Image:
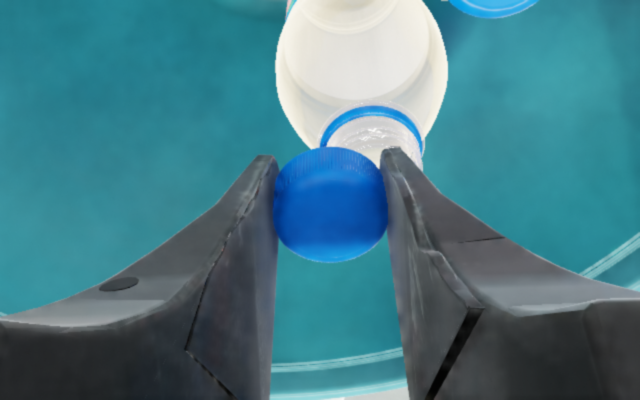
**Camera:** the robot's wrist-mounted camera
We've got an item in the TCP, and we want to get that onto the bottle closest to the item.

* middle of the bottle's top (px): [375, 180]
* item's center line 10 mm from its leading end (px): [330, 216]
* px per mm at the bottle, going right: 3.6
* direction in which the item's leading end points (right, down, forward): [-0.02, -0.61, 0.79]
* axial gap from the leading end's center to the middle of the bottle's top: 4.0 mm
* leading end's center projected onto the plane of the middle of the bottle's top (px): [329, 184]
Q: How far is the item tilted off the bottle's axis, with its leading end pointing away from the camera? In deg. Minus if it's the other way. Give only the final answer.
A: 2.8
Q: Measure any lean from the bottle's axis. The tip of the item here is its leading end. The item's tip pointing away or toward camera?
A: away
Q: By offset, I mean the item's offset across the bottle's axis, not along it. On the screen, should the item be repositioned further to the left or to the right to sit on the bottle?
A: It should be repositioned further to the right.
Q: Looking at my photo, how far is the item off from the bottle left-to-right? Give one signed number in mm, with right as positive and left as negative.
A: -12.8 mm
